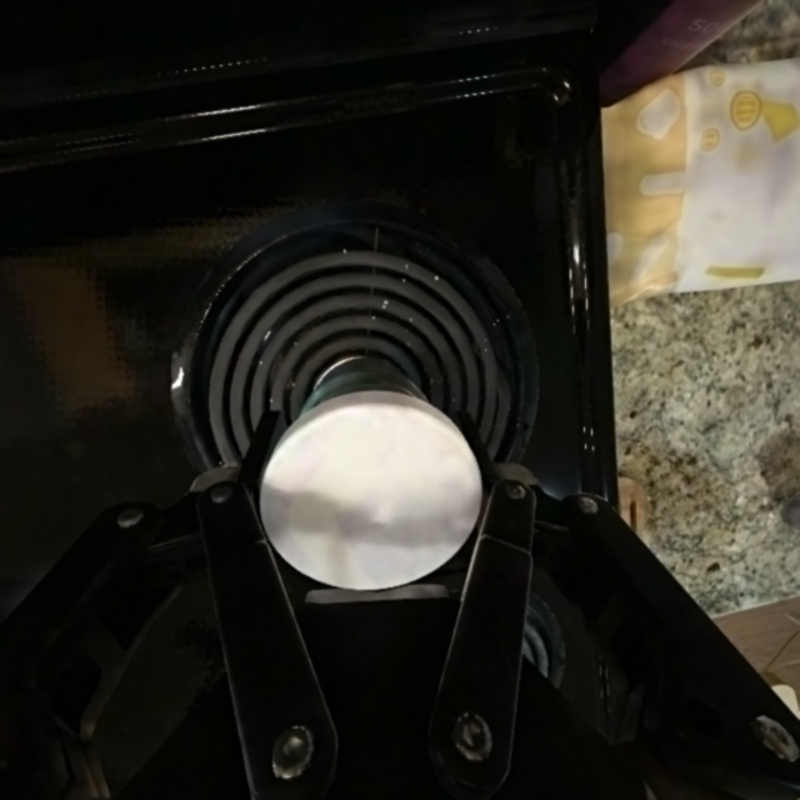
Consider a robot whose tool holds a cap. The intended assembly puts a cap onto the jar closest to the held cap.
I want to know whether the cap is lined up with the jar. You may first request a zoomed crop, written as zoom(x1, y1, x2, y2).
zoom(180, 320, 500, 640)
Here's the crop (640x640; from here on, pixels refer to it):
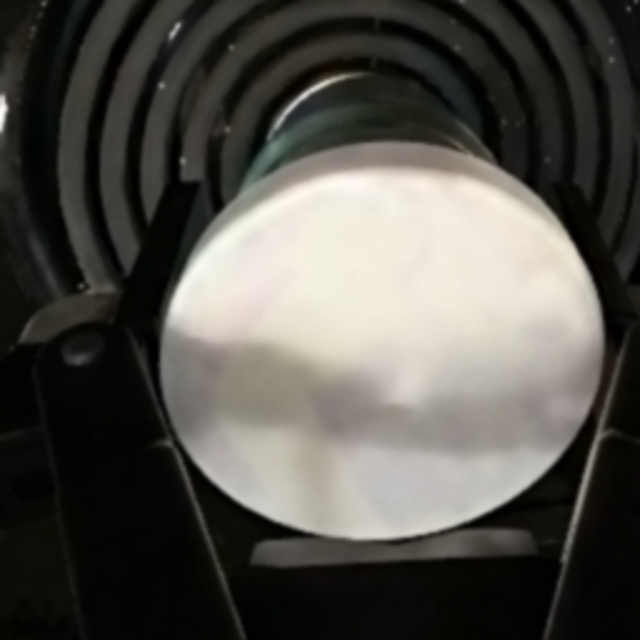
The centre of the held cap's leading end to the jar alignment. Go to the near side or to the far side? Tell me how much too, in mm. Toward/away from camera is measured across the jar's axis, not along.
0.2 mm to the far side
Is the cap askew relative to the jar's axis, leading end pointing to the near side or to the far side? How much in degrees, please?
8° to the near side
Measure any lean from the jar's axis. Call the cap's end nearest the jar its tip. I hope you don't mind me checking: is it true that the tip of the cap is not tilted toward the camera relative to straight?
No
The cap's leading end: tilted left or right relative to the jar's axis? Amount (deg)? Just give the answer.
2° right
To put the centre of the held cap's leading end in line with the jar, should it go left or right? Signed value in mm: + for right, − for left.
-0.6
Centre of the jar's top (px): (377, 267)
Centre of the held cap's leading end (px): (385, 332)
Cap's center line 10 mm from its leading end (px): (386, 370)
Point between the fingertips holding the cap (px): (381, 204)
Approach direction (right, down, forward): [-0.11, -0.22, 0.97]
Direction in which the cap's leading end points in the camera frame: [-0.08, -0.35, 0.93]
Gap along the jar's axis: 29.8 mm
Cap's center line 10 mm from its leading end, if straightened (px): (387, 362)
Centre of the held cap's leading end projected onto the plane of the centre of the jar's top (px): (380, 266)
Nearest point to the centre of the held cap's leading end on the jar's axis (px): (382, 333)
